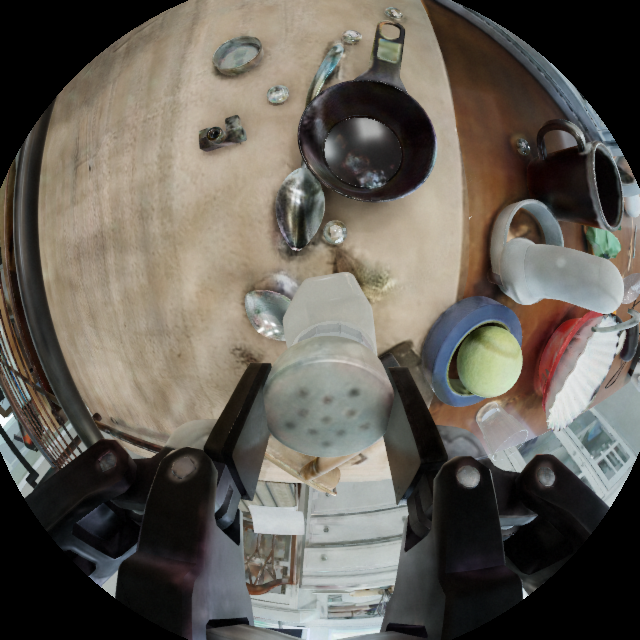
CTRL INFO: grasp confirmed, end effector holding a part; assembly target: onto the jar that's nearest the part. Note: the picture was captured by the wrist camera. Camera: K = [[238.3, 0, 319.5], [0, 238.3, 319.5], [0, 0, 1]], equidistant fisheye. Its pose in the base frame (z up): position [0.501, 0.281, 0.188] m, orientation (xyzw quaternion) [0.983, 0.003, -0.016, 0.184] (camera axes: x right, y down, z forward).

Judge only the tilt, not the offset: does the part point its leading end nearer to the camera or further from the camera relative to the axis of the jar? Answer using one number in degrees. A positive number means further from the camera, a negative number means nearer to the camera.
3
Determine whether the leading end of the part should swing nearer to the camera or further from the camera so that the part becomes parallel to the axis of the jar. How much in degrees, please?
3° nearer
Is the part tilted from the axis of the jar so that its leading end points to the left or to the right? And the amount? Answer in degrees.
0°
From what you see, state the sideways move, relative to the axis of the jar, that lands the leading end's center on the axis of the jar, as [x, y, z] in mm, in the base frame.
[2.3, -2.7, 0.0]
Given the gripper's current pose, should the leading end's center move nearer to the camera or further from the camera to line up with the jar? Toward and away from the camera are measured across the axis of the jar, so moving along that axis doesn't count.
further
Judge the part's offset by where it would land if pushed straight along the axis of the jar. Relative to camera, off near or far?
Near
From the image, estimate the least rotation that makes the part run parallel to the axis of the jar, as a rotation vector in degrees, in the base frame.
[3, 0, 0]
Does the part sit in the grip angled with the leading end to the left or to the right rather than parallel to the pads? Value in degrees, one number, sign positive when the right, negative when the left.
-1
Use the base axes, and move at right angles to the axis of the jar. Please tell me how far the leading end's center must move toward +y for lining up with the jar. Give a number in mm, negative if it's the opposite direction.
-2.7
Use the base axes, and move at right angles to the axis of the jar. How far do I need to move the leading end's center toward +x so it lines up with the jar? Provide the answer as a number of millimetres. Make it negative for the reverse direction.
2.3
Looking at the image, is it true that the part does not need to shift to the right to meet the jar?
No
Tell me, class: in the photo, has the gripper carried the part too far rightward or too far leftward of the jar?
It has carried it too far leftward.
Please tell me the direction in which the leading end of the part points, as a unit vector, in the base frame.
[0.00, -0.06, -1.00]
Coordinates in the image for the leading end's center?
(327, 387)
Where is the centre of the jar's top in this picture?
(333, 371)
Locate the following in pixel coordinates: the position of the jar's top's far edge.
(333, 404)
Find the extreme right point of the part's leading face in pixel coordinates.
(385, 385)
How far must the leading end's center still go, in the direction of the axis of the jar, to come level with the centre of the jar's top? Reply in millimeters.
14.5 mm
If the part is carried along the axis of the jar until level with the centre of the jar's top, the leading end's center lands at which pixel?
(327, 365)
